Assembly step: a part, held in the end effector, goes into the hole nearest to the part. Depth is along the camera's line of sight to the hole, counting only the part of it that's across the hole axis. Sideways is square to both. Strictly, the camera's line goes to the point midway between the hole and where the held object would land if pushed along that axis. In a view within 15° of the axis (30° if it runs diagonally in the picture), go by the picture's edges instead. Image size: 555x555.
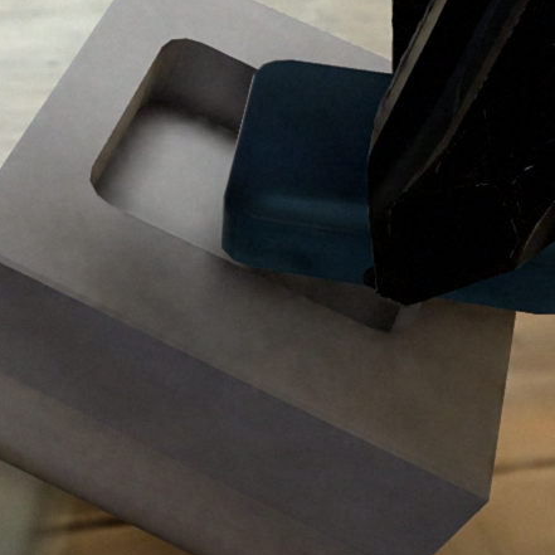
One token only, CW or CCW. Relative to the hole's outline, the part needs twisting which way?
CW

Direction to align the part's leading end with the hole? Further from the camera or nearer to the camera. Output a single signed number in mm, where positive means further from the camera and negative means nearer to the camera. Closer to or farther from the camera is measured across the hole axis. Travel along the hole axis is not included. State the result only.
2.2

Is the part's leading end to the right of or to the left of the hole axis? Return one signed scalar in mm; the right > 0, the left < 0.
20.1

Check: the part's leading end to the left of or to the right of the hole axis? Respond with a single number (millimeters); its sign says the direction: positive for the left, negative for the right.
-20.1

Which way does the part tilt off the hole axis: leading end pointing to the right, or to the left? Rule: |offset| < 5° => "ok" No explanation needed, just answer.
right

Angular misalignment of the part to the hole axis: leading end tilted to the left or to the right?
right

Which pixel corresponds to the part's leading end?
[408, 199]

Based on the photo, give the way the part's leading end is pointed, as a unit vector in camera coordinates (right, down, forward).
[0.02, 0.80, 0.60]

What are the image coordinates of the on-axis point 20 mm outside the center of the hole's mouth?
[328, 101]

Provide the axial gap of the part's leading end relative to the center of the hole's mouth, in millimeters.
11.5 mm

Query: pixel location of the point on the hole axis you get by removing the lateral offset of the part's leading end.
[310, 134]

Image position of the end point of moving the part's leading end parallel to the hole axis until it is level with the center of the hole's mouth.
[381, 239]
